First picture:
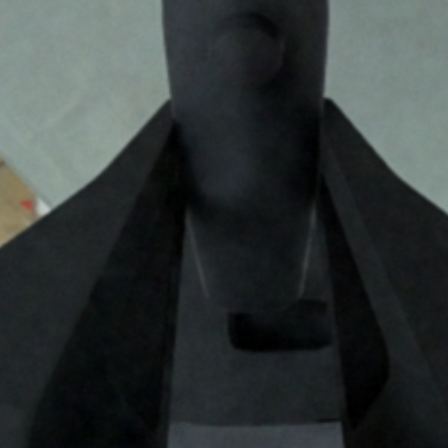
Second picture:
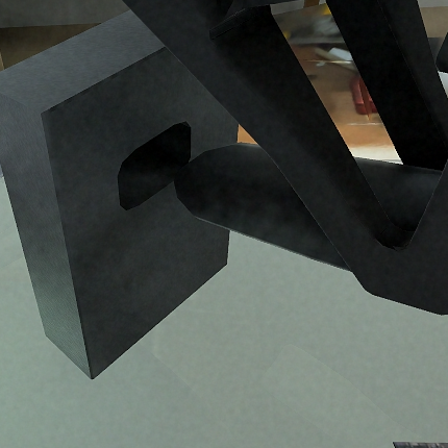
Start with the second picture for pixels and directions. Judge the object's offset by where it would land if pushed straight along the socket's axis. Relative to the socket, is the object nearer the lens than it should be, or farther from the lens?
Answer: Farther
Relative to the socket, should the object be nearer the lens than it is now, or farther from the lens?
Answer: Nearer
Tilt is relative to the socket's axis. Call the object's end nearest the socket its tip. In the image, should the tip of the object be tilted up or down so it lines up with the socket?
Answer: up
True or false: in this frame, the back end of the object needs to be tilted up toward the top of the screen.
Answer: False
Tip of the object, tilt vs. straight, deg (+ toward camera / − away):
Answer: -9°
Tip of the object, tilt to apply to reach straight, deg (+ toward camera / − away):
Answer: 9°
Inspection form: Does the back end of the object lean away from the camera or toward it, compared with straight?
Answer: The back end leans 9° toward the camera.
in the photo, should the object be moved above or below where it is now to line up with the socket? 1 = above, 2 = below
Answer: 2
